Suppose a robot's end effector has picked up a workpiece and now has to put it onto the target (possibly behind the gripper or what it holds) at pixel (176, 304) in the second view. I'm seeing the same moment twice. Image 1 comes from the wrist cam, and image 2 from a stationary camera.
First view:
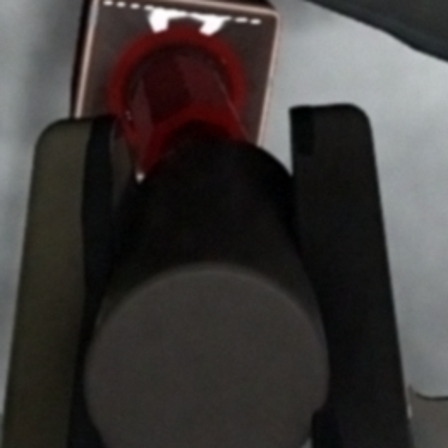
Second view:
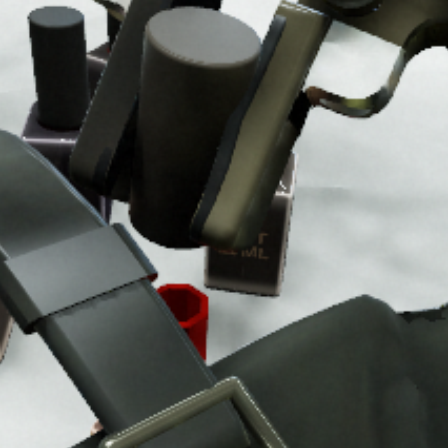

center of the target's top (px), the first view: (198, 160)
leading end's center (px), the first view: (217, 221)
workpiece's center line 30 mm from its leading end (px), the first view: (209, 353)
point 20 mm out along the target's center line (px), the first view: (217, 219)
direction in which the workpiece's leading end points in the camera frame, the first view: [-0.10, -0.12, 0.99]
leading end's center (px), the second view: (178, 217)
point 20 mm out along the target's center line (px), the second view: (177, 220)
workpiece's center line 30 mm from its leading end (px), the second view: (200, 64)
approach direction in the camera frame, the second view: [-0.09, 0.78, 0.62]
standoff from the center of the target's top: 21 mm
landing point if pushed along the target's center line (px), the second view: (176, 304)
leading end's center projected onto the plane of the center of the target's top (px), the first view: (198, 160)
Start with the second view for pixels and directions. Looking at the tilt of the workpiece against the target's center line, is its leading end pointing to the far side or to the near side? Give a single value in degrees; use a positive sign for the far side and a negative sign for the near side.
+5
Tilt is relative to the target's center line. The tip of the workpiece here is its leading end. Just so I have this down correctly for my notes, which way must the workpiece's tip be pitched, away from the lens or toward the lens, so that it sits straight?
Toward
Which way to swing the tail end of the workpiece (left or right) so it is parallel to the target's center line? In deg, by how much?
left, 6 degrees
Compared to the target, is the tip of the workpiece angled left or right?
Left.
